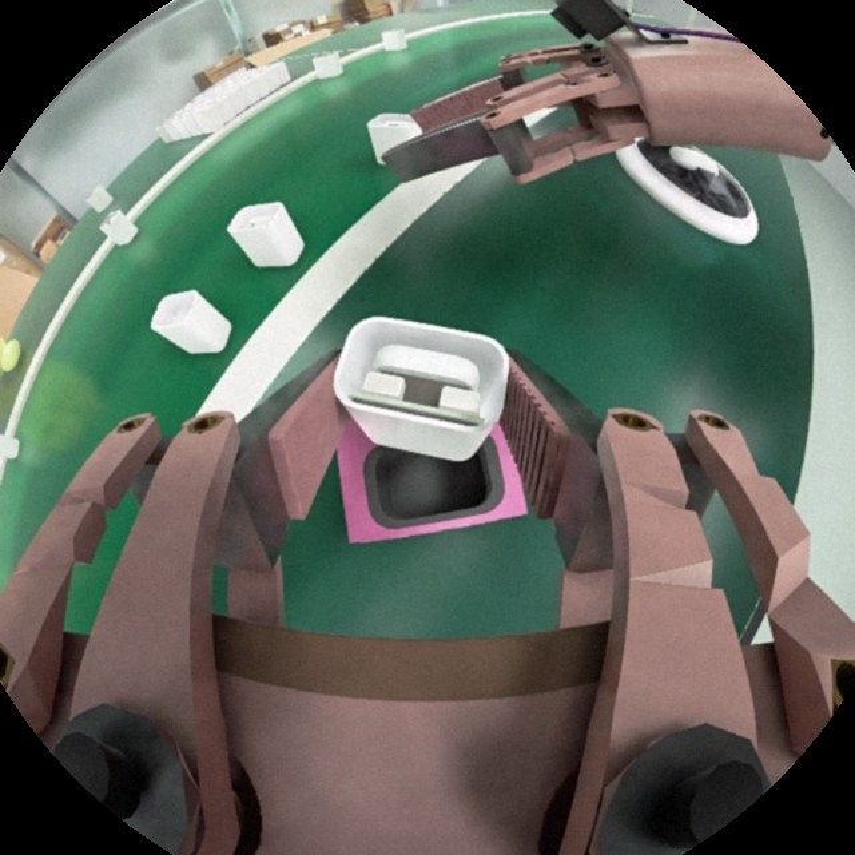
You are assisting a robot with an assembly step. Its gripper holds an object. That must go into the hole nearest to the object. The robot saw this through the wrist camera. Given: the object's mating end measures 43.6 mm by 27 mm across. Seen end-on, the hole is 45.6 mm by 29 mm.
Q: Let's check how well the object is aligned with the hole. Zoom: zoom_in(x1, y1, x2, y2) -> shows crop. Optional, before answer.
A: zoom_in(280, 280, 550, 550)
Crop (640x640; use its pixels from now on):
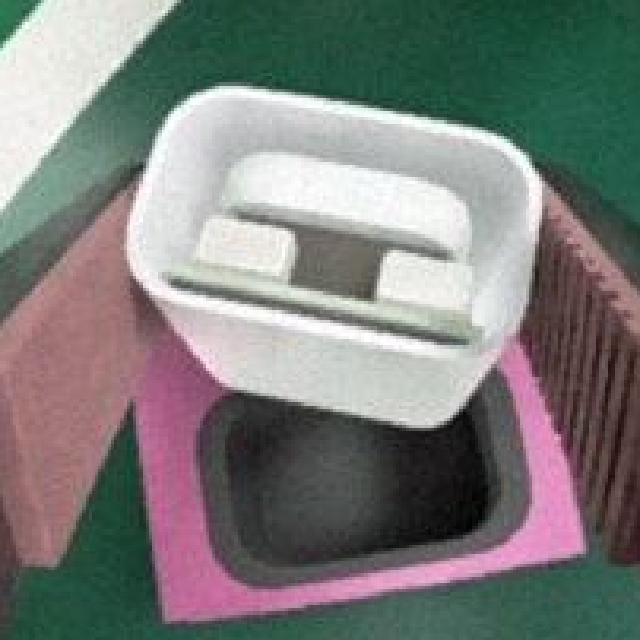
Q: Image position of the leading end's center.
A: (341, 331)
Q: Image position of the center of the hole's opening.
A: (360, 469)
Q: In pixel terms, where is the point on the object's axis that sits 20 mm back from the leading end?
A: (339, 290)
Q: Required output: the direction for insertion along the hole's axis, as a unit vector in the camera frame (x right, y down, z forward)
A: [0.10, 0.24, 0.97]
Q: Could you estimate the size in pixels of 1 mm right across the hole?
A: 5.9
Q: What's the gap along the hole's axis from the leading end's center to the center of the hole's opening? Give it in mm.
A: Can't tell exactly from nearly end-on: probably 9 to 24 mm. A look from the side would settle it.
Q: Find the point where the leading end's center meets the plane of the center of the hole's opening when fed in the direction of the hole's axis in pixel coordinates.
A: (348, 348)
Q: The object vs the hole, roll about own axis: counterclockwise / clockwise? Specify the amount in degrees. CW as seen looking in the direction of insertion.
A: 22 degrees clockwise
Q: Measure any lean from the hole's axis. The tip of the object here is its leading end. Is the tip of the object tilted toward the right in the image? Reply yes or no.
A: no
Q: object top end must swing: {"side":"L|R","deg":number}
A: {"side":"L","deg":5}
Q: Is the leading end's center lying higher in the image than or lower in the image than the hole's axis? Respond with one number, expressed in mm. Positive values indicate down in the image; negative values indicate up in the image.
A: -21.0
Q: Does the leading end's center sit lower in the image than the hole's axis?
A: No
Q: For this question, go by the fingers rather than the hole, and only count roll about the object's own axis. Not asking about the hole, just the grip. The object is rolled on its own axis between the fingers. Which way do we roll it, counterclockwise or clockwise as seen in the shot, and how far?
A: Counterclockwise, 13°
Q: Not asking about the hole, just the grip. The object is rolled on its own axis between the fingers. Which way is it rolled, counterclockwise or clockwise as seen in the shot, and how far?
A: Clockwise, 13°
